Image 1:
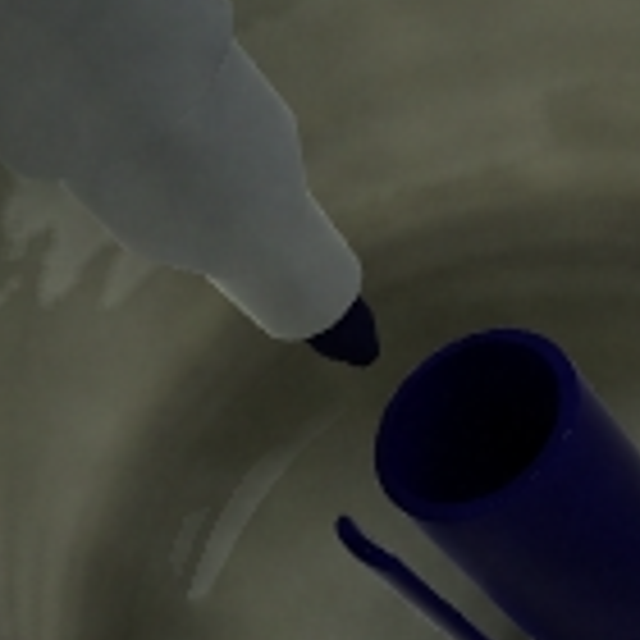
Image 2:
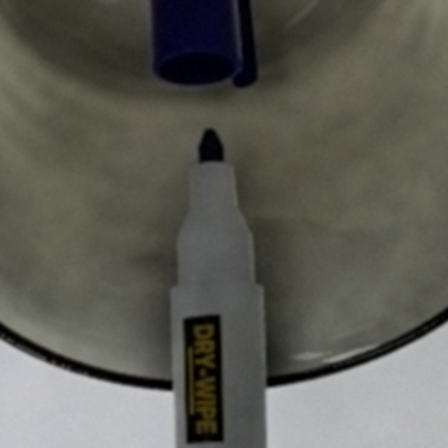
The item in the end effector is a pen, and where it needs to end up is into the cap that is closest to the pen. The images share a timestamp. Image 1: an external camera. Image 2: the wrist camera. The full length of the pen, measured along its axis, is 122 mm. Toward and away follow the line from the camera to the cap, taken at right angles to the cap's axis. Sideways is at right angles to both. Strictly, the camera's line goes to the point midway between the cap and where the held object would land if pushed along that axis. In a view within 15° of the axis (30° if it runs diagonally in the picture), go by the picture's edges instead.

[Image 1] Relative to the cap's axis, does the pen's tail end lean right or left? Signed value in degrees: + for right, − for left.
+0.6
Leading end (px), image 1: (369, 359)
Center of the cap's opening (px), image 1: (473, 420)
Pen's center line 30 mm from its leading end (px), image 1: (94, 51)
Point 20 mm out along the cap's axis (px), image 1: (321, 250)
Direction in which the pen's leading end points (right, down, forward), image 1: [0.33, 0.53, 0.78]
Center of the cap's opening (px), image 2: (196, 68)
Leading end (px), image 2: (209, 128)
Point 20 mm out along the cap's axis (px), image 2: (203, 177)
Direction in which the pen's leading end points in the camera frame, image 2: [0.00, -0.99, 0.13]
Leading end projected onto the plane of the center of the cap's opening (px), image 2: (206, 72)
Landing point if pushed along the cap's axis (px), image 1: (446, 442)
